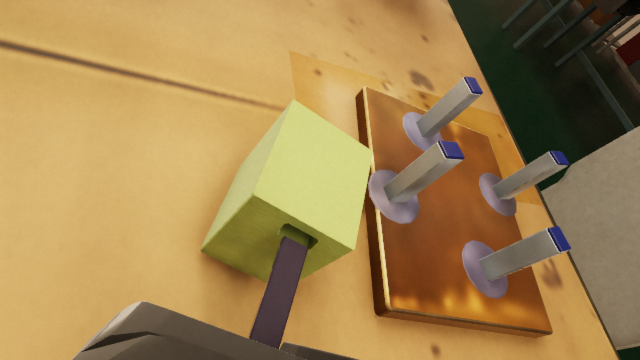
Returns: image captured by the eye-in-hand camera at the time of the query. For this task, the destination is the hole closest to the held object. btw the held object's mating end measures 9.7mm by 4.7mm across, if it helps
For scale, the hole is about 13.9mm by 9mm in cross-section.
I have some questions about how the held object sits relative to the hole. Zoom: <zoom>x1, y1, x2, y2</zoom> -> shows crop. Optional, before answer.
<zoom>180, 170, 370, 360</zoom>
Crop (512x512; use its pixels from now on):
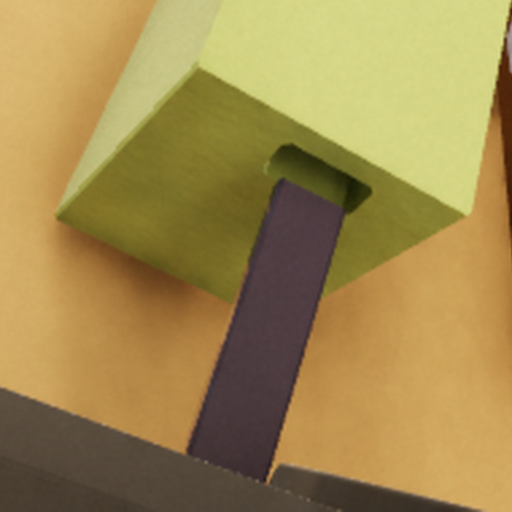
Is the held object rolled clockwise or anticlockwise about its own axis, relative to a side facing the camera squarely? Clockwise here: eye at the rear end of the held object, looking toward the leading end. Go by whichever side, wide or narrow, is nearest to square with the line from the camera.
Clockwise
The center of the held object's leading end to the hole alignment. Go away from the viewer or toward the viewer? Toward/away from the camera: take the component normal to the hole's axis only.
Away
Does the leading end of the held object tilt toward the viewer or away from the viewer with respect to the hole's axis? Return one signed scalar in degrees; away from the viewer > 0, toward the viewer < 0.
-3.1
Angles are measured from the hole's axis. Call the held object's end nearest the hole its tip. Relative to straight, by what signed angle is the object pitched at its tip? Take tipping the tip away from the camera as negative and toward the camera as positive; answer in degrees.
+3.1°
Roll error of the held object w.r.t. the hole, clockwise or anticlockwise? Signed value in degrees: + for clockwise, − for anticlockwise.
-3.2
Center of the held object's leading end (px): (310, 196)
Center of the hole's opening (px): (317, 180)
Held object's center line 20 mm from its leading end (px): (259, 354)
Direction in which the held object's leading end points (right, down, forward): [0.24, -0.76, 0.60]
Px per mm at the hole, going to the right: 8.1
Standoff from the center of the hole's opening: 4 mm
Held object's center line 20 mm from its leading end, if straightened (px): (263, 352)
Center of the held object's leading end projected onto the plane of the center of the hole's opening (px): (318, 170)
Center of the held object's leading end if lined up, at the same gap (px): (309, 206)
